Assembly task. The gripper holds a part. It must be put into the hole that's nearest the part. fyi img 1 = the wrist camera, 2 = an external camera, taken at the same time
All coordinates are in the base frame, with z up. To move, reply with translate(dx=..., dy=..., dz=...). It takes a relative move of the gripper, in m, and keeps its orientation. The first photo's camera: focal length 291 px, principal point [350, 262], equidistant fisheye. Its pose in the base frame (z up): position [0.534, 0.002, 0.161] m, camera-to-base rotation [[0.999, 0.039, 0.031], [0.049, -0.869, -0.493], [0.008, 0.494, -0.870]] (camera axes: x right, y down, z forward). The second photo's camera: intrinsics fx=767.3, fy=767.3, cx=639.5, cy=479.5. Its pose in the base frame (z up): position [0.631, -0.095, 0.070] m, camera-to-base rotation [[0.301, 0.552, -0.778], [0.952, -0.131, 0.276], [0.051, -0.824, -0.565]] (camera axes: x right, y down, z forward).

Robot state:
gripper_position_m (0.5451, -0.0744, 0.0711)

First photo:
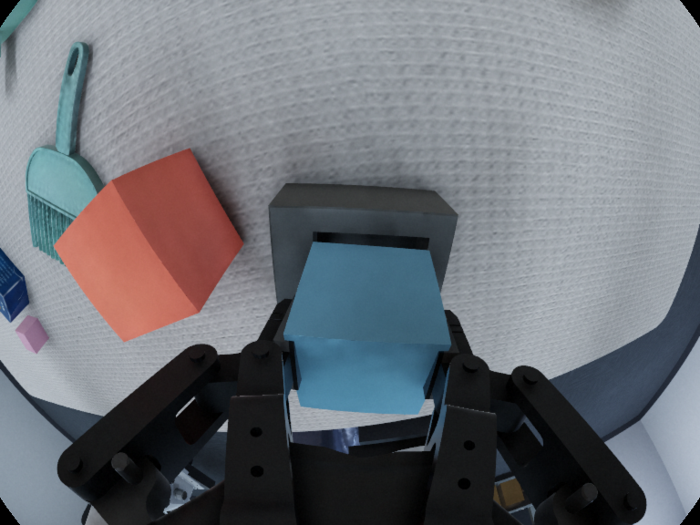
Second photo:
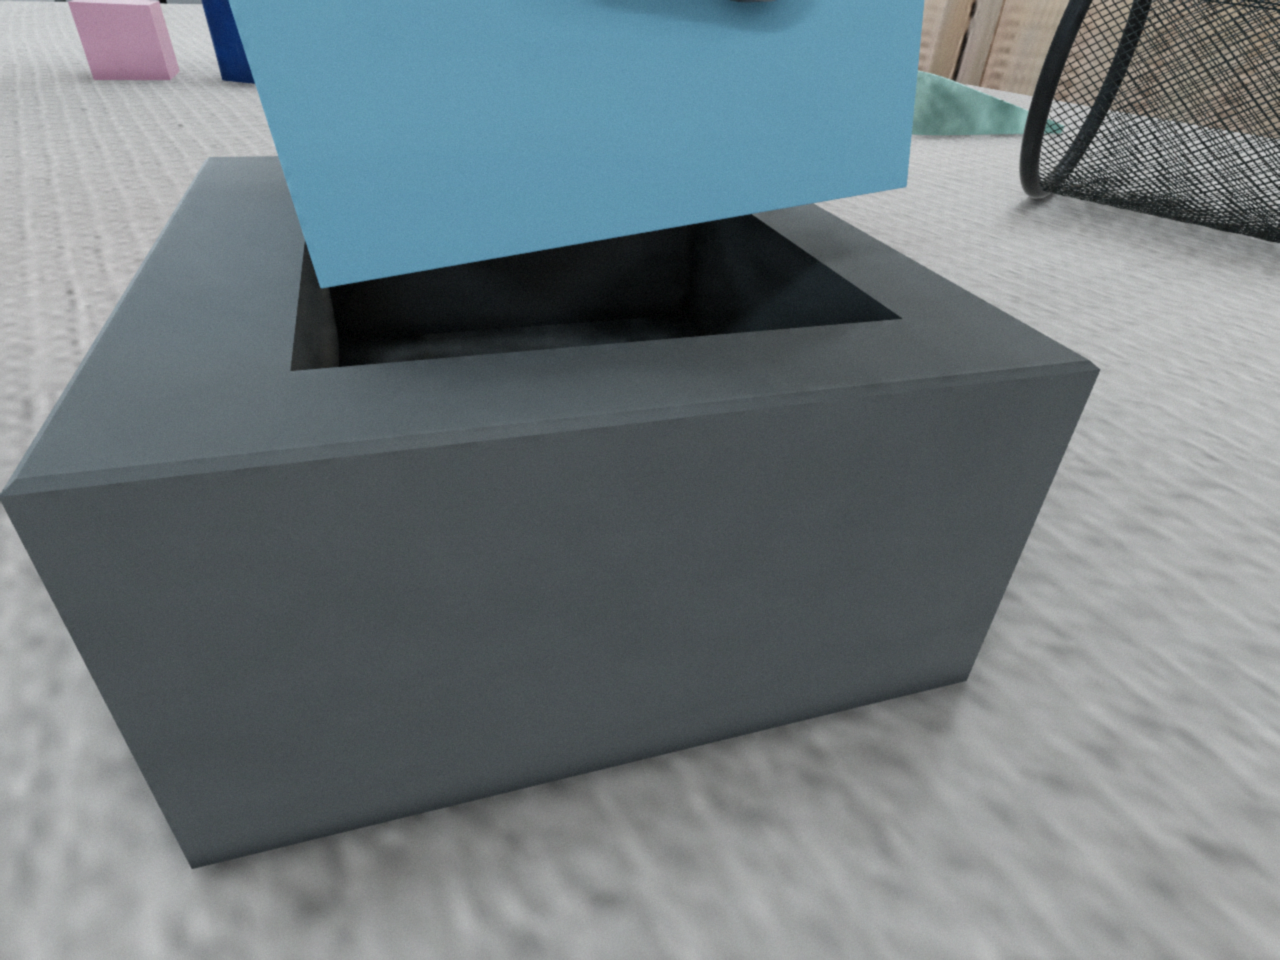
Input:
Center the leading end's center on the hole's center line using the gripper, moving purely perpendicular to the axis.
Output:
translate(dx=0.0005, dy=-0.0008, dz=0.0000)
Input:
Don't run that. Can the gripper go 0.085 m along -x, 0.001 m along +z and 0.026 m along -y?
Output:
translate(dx=-0.0850, dy=-0.0260, dz=0.0010)
